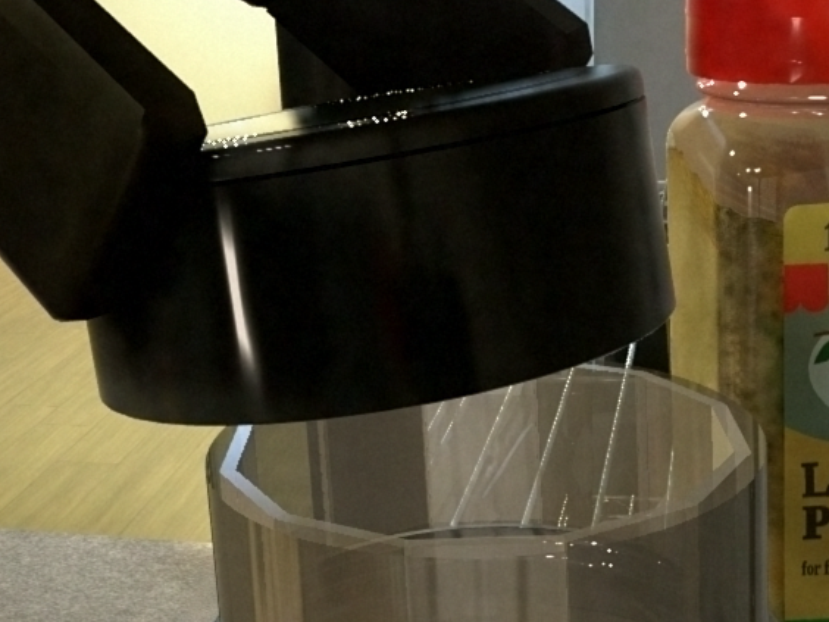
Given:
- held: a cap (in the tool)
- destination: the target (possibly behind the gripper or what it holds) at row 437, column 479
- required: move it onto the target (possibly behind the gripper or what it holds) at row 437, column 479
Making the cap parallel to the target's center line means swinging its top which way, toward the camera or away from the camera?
Toward
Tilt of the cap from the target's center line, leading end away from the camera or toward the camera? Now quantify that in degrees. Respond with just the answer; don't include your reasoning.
5° toward
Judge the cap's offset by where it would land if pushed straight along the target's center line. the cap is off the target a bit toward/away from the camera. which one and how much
away, 5 mm
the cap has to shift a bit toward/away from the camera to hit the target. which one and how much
toward, 5 mm
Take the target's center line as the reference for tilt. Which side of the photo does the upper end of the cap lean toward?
The left.
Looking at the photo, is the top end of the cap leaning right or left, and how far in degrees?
Left, 6°
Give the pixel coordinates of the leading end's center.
[385, 341]
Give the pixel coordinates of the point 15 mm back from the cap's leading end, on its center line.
[359, 185]
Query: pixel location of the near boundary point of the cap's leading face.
[376, 414]
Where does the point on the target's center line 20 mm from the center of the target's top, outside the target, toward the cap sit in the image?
[468, 225]
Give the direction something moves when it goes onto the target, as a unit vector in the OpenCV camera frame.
[0.07, 0.98, 0.21]
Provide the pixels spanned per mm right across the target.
10.9
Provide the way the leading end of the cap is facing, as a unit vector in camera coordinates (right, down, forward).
[0.17, 0.98, 0.12]
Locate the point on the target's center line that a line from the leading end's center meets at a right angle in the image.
[475, 352]
